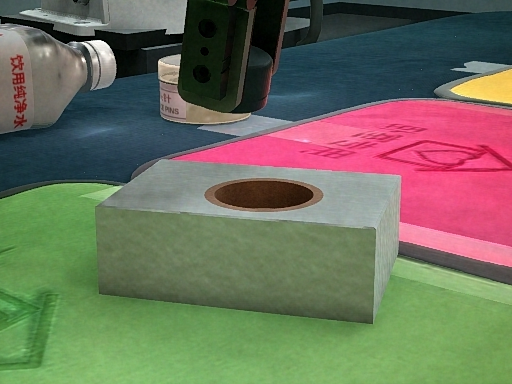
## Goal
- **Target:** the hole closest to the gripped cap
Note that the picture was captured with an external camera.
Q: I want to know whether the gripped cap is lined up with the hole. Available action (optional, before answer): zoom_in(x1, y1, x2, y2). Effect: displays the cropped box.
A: zoom_in(70, 0, 380, 310)
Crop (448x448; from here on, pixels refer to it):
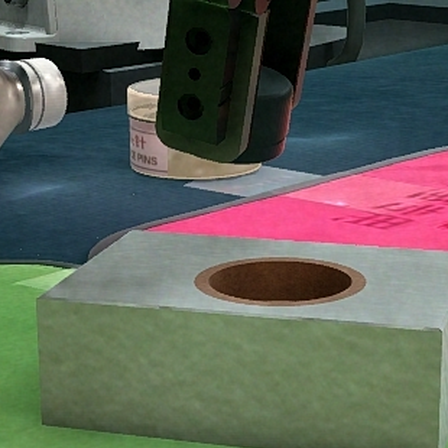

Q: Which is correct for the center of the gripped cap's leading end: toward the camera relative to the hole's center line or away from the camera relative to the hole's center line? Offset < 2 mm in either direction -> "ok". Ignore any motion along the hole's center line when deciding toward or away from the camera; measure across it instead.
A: Away

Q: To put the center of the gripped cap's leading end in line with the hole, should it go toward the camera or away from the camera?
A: Toward

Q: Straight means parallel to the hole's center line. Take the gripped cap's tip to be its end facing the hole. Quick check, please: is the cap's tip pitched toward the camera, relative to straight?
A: No

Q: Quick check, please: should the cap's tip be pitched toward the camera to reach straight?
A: Yes

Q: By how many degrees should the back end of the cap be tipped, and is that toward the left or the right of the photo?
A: 8°, toward the left.

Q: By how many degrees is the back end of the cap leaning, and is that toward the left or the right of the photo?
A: 8°, toward the right.
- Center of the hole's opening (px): (280, 280)
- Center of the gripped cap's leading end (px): (225, 142)
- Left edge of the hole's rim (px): (207, 280)
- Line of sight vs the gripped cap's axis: 68 degrees
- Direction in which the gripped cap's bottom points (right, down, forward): [-0.15, 0.88, 0.45]
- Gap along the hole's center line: 30 mm
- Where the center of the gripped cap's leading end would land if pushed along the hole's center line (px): (226, 259)
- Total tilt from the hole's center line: 14 degrees
